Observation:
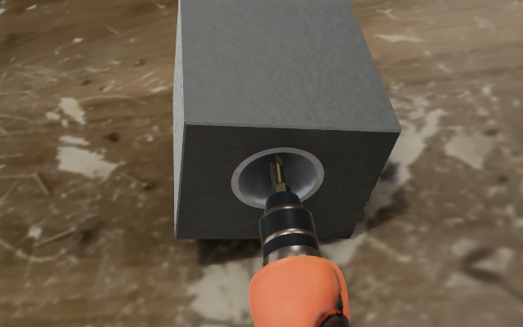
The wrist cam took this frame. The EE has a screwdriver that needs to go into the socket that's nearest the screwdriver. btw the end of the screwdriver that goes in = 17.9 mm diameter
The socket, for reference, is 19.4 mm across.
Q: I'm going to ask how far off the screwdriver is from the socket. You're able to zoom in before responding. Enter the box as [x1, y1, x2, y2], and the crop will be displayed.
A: [150, 7, 470, 327]
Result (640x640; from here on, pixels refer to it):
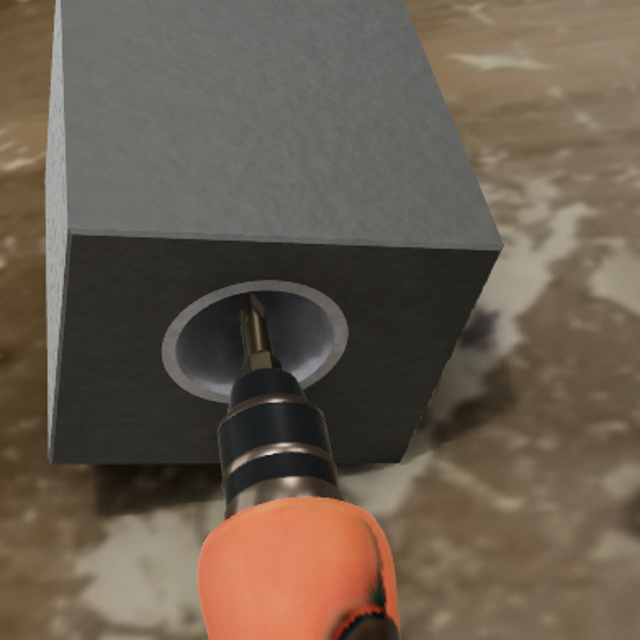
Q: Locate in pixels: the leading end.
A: (249, 294)
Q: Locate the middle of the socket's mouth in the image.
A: (255, 345)
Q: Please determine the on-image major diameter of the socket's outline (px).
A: 161 px
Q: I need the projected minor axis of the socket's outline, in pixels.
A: 103 px
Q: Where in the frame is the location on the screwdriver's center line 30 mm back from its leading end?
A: (288, 530)
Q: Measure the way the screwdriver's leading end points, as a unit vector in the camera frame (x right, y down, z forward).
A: [-0.11, -0.75, 0.65]
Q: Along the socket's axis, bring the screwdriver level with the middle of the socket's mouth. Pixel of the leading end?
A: (246, 281)
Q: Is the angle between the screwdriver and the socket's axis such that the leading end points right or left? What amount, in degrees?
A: right, 0.7°
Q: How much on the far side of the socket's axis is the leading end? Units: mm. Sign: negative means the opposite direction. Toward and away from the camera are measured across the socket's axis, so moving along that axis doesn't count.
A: -11.5
